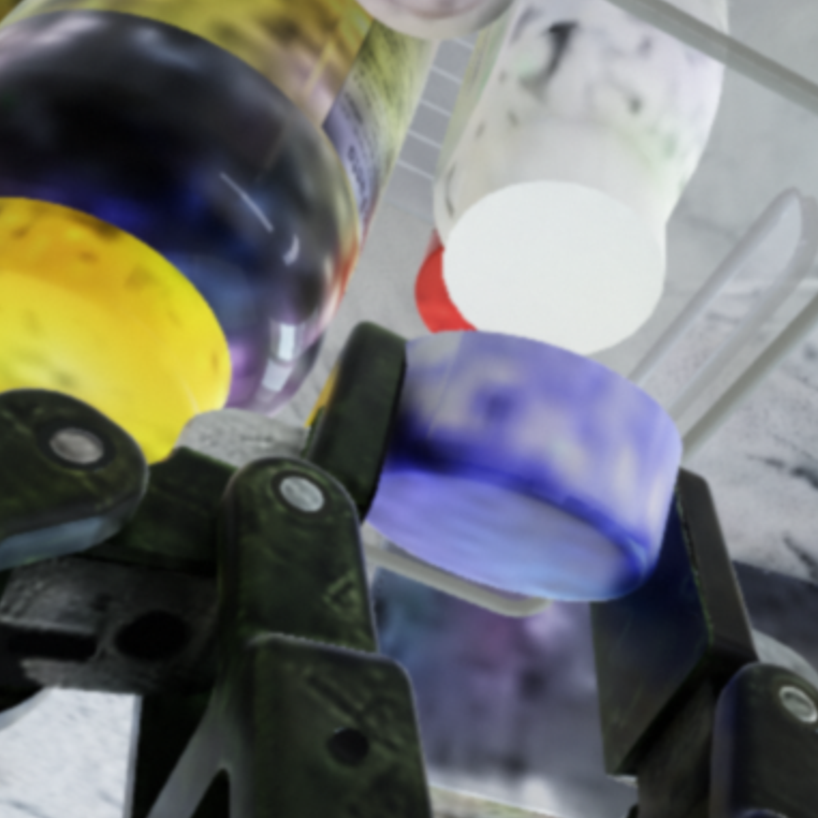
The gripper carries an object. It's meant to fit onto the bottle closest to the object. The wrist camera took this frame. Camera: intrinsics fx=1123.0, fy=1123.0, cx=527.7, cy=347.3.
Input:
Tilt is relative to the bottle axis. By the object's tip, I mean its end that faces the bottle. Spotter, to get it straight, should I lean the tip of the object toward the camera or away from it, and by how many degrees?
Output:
Away from the camera, 19°

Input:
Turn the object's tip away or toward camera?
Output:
away

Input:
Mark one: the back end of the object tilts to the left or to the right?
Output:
left

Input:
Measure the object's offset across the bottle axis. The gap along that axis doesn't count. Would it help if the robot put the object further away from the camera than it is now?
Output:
Yes
